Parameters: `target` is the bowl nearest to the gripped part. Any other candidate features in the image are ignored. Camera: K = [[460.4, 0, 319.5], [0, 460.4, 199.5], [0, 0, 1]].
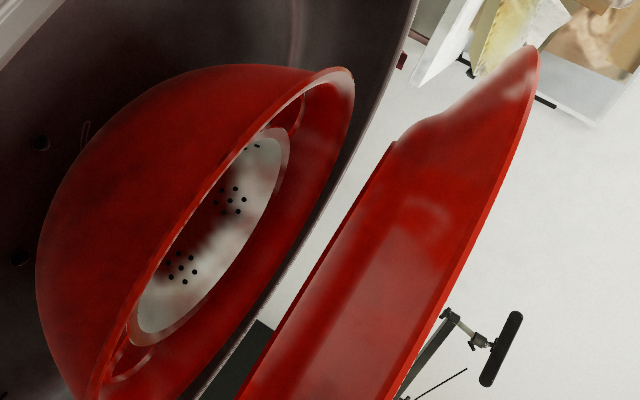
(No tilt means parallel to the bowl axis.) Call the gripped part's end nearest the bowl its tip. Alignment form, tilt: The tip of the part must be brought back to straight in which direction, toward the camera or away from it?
The tip must be brought back 4° away from the camera.
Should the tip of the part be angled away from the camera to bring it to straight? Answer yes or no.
yes
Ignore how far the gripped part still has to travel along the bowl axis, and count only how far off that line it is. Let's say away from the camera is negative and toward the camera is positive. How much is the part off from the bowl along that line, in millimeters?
-29 mm
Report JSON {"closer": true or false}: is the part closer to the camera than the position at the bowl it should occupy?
{"closer": false}
